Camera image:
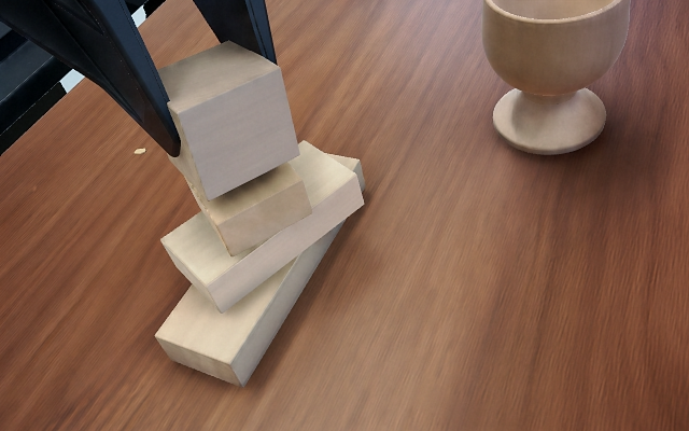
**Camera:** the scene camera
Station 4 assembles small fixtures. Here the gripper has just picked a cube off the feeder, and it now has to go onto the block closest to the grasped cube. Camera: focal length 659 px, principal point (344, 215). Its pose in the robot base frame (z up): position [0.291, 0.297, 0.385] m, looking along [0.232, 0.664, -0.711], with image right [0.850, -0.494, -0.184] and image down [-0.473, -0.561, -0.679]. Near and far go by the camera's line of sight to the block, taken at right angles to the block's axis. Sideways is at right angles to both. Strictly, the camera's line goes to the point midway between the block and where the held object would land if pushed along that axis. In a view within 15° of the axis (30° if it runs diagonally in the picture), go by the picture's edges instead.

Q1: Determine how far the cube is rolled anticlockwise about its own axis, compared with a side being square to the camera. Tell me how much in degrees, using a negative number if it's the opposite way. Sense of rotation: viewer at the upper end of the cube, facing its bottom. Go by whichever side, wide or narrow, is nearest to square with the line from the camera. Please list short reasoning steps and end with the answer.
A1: Across its bottom, its midline runs from (187, 180) to (277, 137)
Square to the camera, that would run from (183, 173) to (283, 143)
So it's rolled about 17° anticlockwise
So: 17

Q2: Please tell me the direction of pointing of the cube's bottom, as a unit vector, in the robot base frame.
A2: [-0.09, -0.10, -0.99]

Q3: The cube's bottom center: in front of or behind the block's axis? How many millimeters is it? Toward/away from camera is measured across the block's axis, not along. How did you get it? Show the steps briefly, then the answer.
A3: Bottom at (233, 158), block at (240, 174)
Gap along the axis ≈ 6.9 mm
Pushed straight on, it lands at (240, 175)
Its miss has a component of 0.8 px toward the viewer
Scale that way ≈ 2.11 px/mm
Offset = 0.8 / 2.11 = 0.4 mm
So: 0.4 mm in front

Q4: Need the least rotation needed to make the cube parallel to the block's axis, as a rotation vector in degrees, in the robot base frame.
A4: [6, -5, 0]

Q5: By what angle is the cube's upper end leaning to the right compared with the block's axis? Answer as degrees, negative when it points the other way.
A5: 4

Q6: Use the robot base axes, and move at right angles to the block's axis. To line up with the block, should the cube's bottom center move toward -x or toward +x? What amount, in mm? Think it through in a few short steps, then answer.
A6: Move to the right ≈ -0.1 mm, along [0.99, -0.16, 0.00]
Move away from the viewer ≈ 0.4 mm, along [0.16, 0.99, 0.00]
x: -0.1 × 0.99 + 0.4 × 0.16 = 0.0 mm
So: 0.0 mm

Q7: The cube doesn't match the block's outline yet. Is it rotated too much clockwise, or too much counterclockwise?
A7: It's rotated too much counterclockwise.

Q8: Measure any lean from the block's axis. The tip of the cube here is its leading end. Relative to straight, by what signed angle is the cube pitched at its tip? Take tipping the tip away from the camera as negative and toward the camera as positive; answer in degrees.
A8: +6°

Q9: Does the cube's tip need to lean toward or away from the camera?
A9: It needs to lean away from the camera.

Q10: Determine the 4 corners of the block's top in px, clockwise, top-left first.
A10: (181, 171), (262, 130), (303, 178), (215, 225)

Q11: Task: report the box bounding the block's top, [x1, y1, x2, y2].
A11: [181, 130, 303, 225]

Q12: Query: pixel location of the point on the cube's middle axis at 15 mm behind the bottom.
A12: (219, 114)

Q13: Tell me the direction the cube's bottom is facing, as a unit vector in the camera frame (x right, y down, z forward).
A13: [0.16, 0.77, 0.62]

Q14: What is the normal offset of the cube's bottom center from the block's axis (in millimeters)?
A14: 0.4
